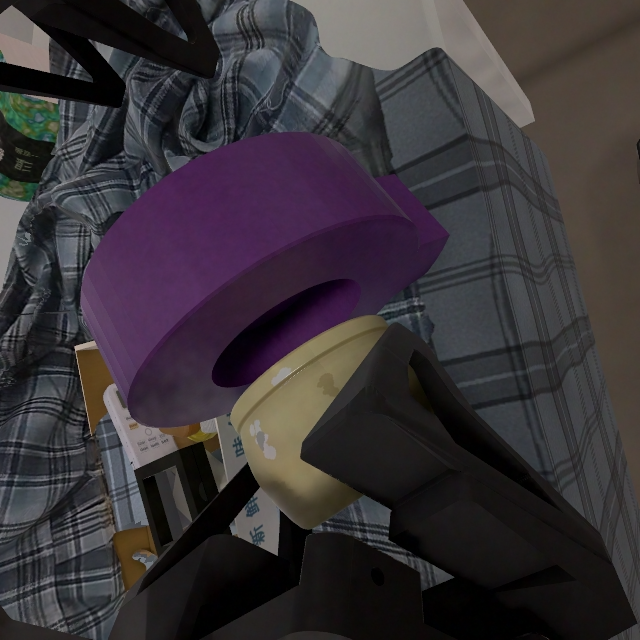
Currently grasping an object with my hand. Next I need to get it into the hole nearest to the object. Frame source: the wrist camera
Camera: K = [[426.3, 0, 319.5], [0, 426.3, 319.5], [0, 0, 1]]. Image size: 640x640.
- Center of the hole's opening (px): [290, 336]
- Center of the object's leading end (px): [309, 370]
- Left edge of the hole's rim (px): [217, 385]
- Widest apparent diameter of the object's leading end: 184 px
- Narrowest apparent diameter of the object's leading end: 45 px
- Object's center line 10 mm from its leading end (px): [323, 391]
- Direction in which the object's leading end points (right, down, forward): [-0.55, -0.77, 0.32]
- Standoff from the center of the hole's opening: 23 mm
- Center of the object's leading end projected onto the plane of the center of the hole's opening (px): [279, 325]
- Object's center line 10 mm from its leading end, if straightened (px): [323, 391]

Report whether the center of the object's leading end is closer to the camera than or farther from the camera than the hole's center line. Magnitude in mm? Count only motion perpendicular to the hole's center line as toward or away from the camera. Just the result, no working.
Closer, 20 mm

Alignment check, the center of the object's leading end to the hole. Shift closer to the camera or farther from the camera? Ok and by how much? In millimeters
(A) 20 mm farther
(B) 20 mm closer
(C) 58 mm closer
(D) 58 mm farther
A

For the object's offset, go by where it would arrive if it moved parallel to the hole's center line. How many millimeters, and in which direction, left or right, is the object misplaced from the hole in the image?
1 mm, left

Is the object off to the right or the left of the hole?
It's off to the left.
